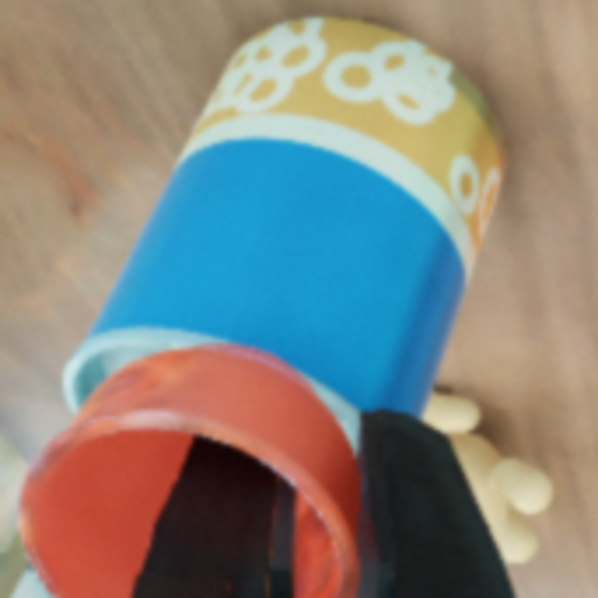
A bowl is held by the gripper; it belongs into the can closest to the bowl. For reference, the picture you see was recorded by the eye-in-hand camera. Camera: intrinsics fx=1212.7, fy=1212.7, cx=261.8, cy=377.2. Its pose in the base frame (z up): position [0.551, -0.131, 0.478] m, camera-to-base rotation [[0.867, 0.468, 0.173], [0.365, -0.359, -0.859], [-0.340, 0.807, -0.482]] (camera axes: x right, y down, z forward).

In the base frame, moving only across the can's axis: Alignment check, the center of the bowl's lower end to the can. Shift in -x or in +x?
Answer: +x
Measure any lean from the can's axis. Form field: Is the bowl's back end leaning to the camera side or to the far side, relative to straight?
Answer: The back end leans 23° to the camera side.
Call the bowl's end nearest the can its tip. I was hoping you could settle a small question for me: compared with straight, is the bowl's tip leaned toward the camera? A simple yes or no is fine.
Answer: No
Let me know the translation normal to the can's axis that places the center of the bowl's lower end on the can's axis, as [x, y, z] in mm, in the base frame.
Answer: [6.0, -28.8, 0.0]
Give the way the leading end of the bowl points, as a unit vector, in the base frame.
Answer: [0.06, -0.39, -0.92]
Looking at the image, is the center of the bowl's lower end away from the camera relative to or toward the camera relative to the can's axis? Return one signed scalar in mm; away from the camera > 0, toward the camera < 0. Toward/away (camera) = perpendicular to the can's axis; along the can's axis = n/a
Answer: -29
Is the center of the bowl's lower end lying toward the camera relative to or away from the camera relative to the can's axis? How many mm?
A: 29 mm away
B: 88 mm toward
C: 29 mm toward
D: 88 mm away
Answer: C
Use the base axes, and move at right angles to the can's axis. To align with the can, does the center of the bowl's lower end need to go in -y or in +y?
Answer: -y
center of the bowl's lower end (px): [238, 415]
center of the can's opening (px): [227, 448]
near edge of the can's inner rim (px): [259, 373]
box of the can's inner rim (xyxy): [73, 347, 386, 533]
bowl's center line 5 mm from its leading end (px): [231, 435]
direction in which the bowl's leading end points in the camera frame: [0.22, -0.57, 0.79]
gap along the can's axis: 8 mm
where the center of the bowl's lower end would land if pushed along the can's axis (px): [256, 374]
